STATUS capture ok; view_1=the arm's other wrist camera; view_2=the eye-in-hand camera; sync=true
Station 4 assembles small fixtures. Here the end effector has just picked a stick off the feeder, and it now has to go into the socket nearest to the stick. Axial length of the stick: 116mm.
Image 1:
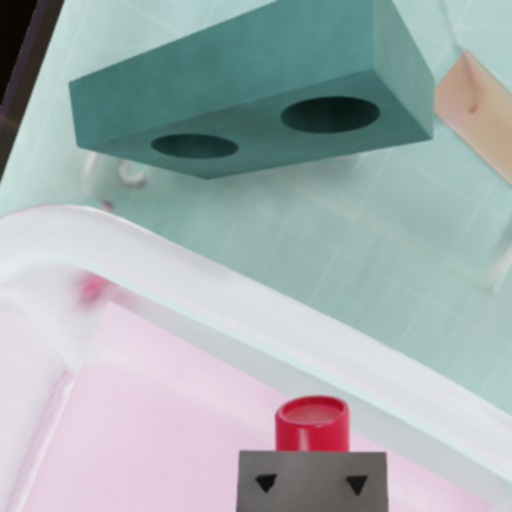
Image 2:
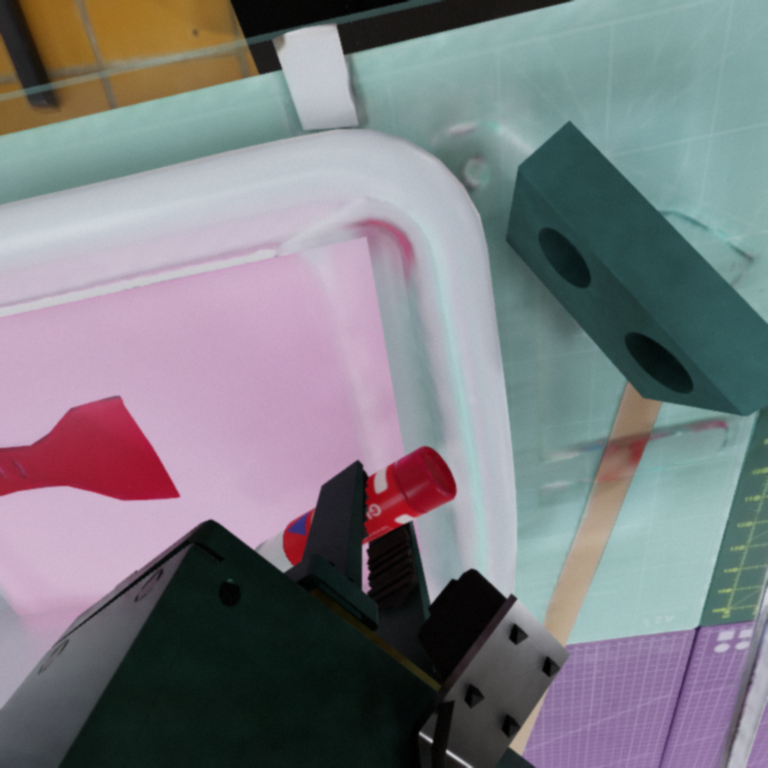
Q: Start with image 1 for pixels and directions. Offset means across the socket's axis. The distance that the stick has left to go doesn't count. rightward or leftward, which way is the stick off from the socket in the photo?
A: leftward
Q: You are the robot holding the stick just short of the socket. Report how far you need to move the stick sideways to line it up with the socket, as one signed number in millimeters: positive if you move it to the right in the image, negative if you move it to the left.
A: +8.9 mm
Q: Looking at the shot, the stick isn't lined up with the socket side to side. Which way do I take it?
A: Right
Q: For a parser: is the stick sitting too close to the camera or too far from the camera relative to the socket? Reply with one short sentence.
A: It is too far from the camera.
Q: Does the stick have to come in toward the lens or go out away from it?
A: in
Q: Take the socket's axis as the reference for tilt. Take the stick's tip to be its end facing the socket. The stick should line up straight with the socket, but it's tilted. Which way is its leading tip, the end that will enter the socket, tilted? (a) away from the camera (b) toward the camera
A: b
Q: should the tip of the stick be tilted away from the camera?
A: yes
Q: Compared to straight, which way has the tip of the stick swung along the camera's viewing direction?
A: Toward the camera
